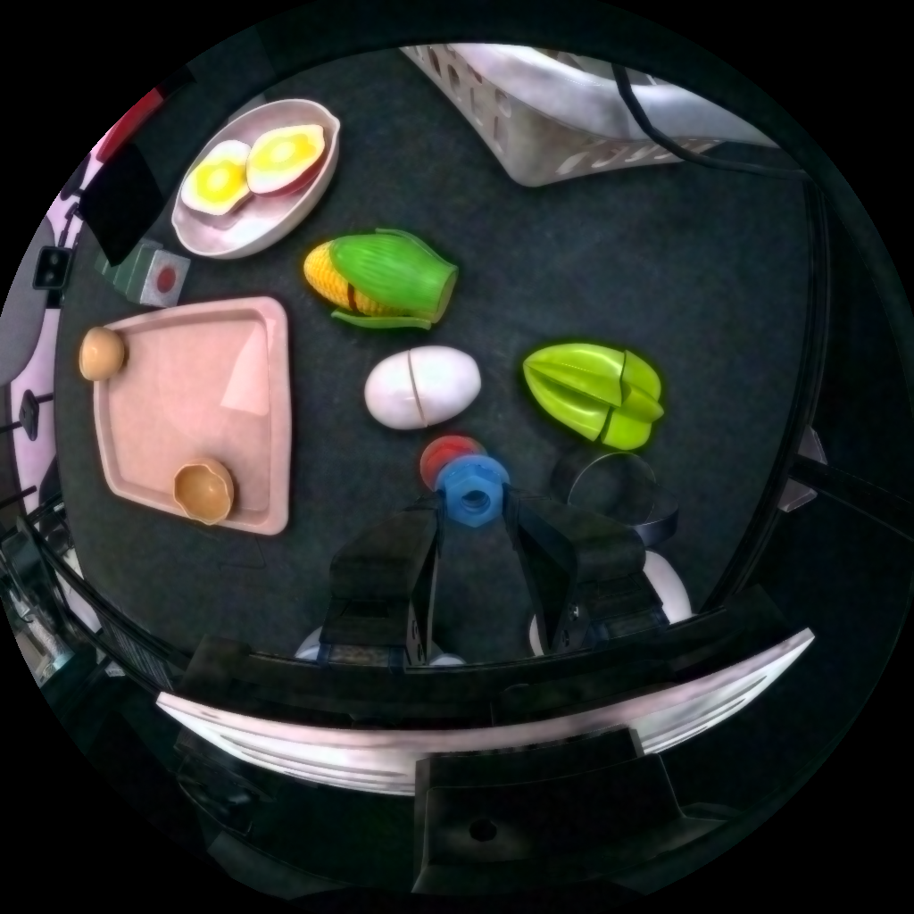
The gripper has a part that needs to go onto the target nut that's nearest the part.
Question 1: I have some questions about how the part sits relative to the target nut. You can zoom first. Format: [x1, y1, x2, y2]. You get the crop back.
[390, 430, 550, 590]
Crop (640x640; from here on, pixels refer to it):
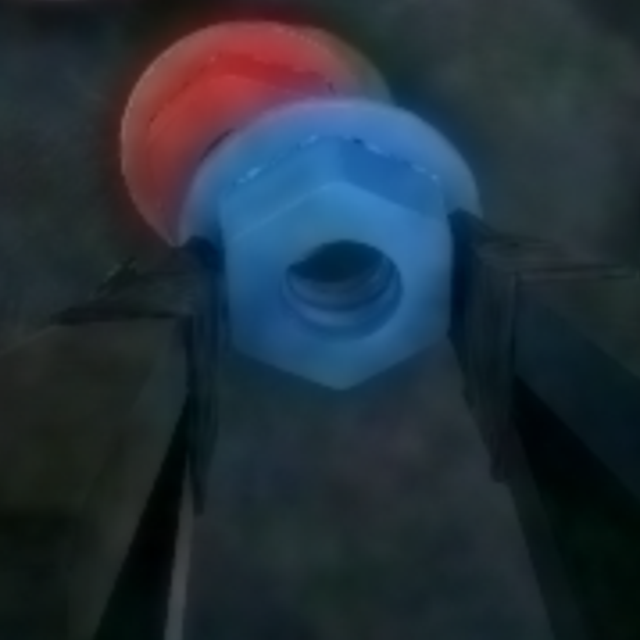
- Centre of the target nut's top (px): [252, 177]
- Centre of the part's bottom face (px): [330, 228]
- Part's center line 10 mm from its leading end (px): [338, 276]
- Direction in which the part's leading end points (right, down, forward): [-0.04, -0.44, 0.89]
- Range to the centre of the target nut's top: 16.2 cm
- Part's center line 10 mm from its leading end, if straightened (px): [336, 261]
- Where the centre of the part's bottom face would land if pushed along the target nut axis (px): [324, 190]
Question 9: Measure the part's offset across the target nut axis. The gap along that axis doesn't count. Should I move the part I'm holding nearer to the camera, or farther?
I should move it nearer.
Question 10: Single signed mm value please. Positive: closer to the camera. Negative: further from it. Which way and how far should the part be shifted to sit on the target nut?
2.5
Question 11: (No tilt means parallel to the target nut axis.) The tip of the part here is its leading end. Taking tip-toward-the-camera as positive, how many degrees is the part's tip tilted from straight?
11 degrees
